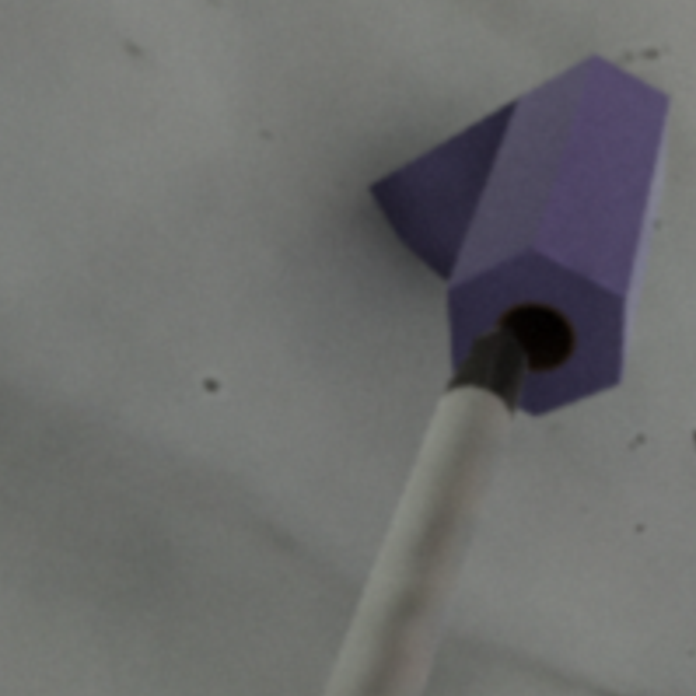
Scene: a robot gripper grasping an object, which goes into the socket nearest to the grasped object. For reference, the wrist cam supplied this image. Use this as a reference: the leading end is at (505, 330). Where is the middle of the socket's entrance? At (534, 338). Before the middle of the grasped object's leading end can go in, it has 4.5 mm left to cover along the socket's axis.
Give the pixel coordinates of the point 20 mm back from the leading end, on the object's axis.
(450, 482)
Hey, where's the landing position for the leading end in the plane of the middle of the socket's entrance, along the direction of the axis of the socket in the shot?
(515, 300)
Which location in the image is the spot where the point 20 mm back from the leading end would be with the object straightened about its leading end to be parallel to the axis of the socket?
(456, 485)
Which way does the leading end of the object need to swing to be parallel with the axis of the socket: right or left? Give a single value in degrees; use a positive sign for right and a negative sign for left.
-1
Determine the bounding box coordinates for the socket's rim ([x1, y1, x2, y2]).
[497, 306, 571, 368]
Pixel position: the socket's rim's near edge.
(544, 307)
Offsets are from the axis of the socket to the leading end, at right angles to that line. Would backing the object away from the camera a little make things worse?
No
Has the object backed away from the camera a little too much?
No
